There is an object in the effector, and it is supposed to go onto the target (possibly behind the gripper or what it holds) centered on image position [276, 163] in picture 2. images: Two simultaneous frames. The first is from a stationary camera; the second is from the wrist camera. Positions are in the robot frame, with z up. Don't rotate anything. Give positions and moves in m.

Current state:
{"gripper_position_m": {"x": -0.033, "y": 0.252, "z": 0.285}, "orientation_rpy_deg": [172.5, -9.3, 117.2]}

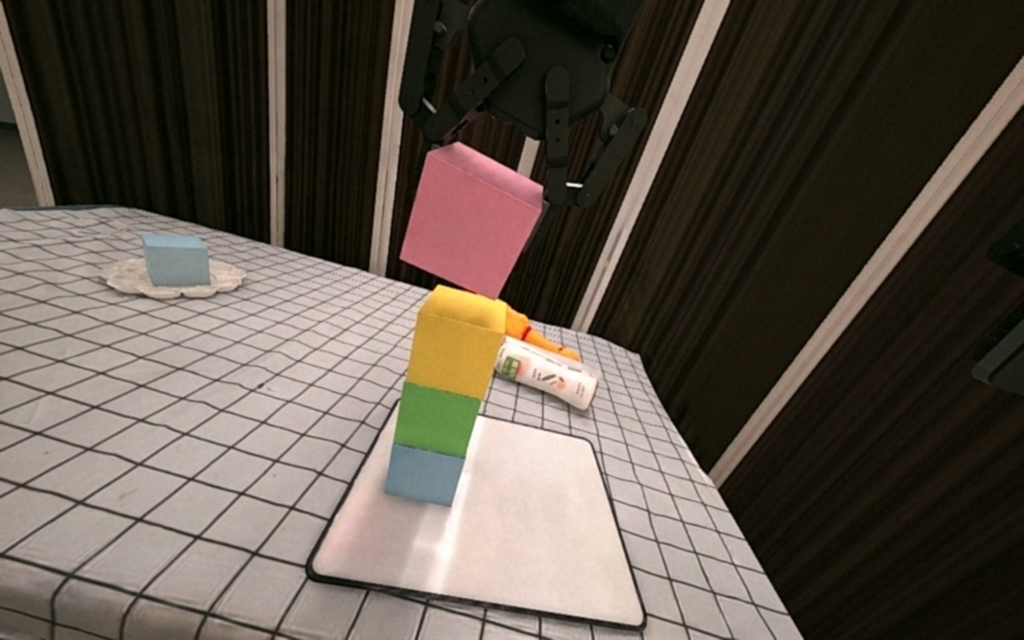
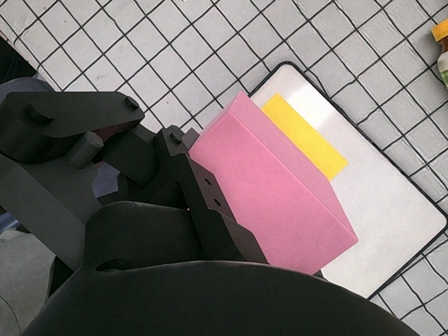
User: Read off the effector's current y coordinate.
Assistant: 0.252 m
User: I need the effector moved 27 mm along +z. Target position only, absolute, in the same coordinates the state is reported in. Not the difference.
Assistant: {"x": -0.033, "y": 0.252, "z": 0.312}
